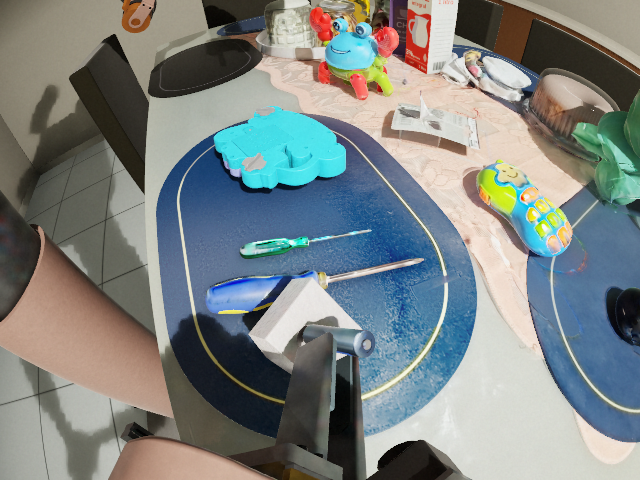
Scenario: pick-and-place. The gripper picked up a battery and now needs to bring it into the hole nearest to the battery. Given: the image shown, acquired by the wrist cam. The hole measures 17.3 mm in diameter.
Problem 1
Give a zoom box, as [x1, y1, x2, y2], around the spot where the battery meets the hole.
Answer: [280, 280, 380, 380]
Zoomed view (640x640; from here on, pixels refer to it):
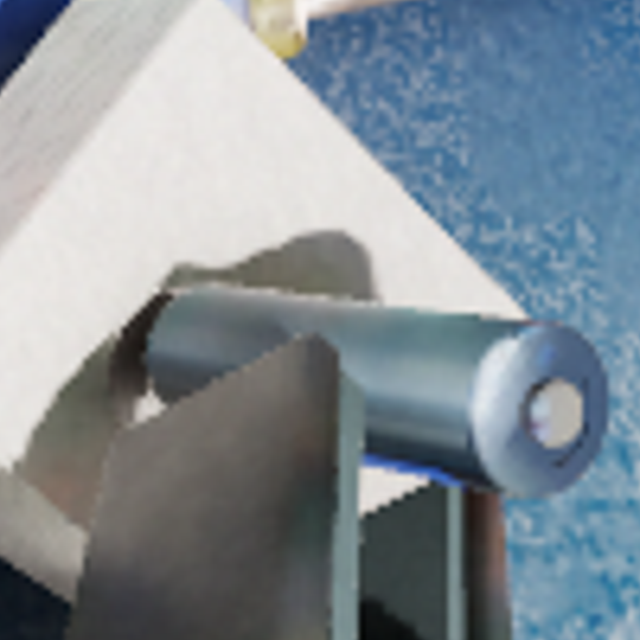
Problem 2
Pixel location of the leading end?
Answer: (205, 355)
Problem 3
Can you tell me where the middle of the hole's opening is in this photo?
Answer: (186, 374)
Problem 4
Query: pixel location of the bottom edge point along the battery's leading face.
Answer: (191, 425)
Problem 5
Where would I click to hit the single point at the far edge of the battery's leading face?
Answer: (264, 366)
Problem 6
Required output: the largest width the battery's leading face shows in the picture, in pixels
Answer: 144 px
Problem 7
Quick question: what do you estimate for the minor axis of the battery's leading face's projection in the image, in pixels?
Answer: 122 px
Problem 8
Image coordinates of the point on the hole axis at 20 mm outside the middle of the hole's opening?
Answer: (303, 397)
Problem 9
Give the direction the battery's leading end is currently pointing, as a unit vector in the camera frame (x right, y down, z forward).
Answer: [-0.55, 0.16, 0.82]
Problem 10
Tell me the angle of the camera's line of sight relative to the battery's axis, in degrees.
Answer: 33°
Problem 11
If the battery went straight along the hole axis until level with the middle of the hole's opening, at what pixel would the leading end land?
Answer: (190, 352)
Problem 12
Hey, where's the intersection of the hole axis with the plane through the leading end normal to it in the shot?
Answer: (201, 377)
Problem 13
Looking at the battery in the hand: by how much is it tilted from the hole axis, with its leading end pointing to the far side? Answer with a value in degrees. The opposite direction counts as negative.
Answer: 0
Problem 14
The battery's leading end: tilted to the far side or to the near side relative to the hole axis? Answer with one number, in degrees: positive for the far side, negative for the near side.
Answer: 0
